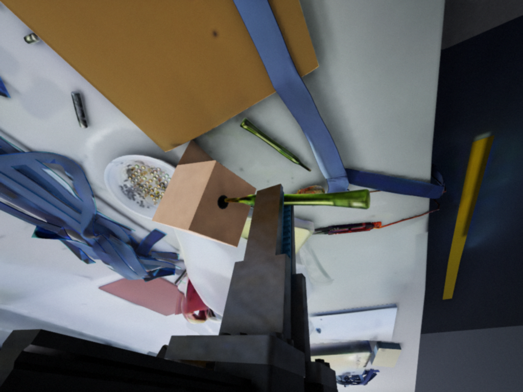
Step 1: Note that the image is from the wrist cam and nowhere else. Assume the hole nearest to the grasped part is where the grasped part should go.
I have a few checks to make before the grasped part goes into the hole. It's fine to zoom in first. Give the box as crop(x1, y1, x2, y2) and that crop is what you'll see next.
crop(190, 150, 290, 250)
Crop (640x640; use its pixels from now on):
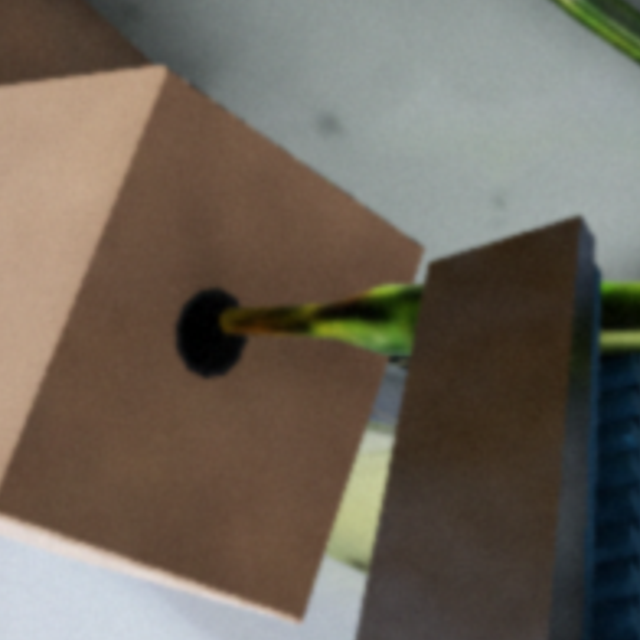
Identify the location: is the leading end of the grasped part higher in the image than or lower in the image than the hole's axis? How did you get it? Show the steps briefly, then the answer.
Leading end at x=229, y=321, hole at x=212, y=333
Gap along the axis ≈ 2.7 mm
Pushed straight in, it lands at x=215, y=320
Its miss has a component of 13.2 px up in the image
Scale that way ≈ 8.09 px/mm
Offset = 13.2 / 8.09 = 1.6 mm
Final answer: Higher
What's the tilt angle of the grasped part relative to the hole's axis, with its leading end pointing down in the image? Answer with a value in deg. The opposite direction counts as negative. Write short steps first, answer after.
Leading end at x=229, y=321
50 mm back along its center line: x=583, y=317
If it were straight, that would be at x=553, y=344
The difference has a component of 29.6 px up in the image
At about 10.06 px/mm, that's 29.6 / 10.06 = 2.9 mm
Its rear end leans asin(2.9 / 50) = 3° that way, so its leading end points down in the image
Final answer: 3
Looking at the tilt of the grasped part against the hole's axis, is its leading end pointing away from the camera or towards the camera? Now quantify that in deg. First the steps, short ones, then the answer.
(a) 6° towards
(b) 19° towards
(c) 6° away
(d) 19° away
Leading end at x=229, y=321
50 mm back along its center line: x=583, y=317
If it were straight, that would be at x=553, y=344
The difference has a component of 30.3 px away from the camera
At about 6.04 px/mm, that's 30.3 / 6.04 = 5.0 mm
Its rear end leans asin(5.0 / 50) = 6° that way, so its leading end points towards the camera
Final answer: a
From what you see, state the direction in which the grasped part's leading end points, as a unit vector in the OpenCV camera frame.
[-0.81, 0.02, 0.58]
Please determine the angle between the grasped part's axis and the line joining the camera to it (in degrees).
45°
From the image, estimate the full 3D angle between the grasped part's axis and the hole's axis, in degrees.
7°
